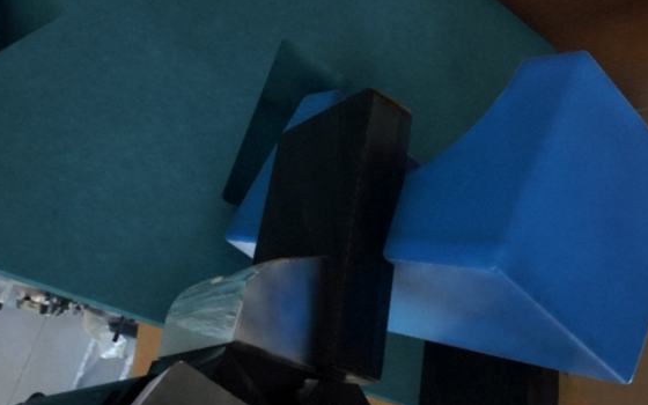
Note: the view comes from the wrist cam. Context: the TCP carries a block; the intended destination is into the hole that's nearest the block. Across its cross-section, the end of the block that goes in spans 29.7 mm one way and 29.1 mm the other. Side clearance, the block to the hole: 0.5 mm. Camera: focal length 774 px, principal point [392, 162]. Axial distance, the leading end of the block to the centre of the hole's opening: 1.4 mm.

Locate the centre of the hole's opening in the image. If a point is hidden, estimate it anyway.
[320, 152]
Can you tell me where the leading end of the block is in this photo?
[323, 208]
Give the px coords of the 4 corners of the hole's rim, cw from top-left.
[283, 36], [403, 113], [354, 260], [219, 198]
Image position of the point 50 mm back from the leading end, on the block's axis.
[542, 214]
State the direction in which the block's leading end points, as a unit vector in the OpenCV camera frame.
[-0.63, 0.03, 0.77]
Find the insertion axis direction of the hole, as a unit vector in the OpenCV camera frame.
[-0.64, 0.03, 0.77]
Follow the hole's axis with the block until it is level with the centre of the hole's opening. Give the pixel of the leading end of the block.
[318, 208]
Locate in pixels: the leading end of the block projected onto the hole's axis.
[324, 152]
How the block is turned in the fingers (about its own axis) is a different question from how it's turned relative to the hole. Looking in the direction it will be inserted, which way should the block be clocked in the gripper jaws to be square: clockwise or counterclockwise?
Counterclockwise
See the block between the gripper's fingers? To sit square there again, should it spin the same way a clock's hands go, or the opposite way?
It should spin the opposite way to a clock's hands, by 11°.
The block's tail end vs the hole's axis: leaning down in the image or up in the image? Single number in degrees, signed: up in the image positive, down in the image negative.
0
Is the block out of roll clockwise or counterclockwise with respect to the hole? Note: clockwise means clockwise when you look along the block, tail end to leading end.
clockwise
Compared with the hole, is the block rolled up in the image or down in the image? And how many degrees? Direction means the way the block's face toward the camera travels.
up, 10°
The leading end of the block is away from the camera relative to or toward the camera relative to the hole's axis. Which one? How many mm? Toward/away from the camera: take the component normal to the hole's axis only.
toward, 0.5 mm
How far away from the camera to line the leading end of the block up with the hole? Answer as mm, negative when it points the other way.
0.5
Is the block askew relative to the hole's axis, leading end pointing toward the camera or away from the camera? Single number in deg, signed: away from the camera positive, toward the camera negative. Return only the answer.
0
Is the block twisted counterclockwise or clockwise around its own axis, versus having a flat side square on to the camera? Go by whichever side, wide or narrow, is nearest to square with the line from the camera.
clockwise
